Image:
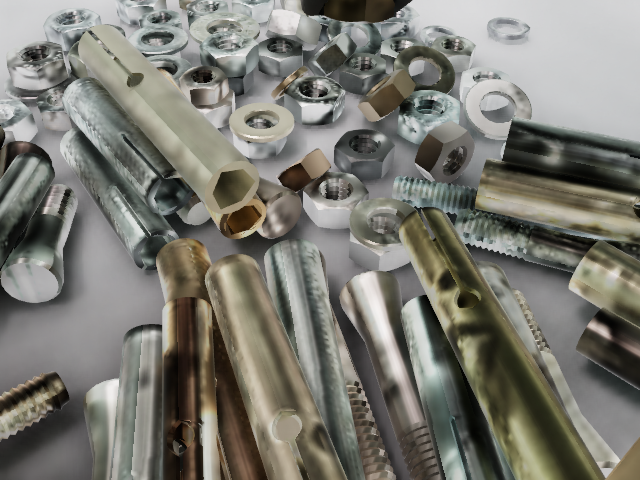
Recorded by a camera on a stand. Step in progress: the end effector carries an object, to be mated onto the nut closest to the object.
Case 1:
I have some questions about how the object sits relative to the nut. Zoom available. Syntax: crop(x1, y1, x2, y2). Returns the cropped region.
crop(220, 0, 450, 230)
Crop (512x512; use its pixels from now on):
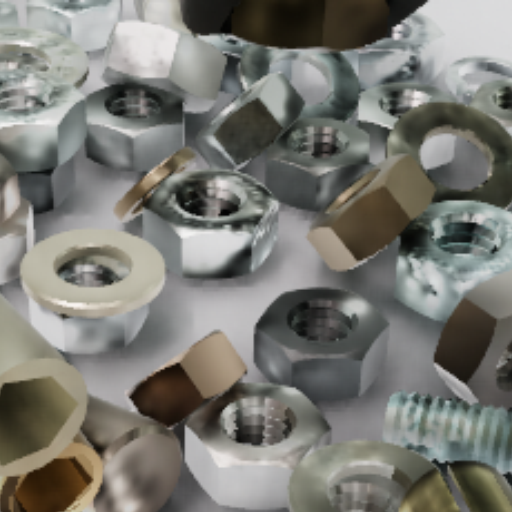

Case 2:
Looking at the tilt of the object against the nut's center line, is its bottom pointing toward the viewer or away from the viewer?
Toward

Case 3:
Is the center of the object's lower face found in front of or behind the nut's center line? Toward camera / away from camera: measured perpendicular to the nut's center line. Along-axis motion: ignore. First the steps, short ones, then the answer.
Bottom at [297, 35], nut at [322, 320]
Gap along the axis ≈ 29.6 mm
Pushed straight on, it lands at [285, 294]
Its miss has a component of 23.7 px away from the viewer
Scale that way ≈ 5.46 px/mm
Offset = 23.7 / 5.46 = 4.3 mm
So: Behind

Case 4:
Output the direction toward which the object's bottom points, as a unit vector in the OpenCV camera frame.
[-0.06, 0.87, 0.49]

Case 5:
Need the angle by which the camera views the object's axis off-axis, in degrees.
79
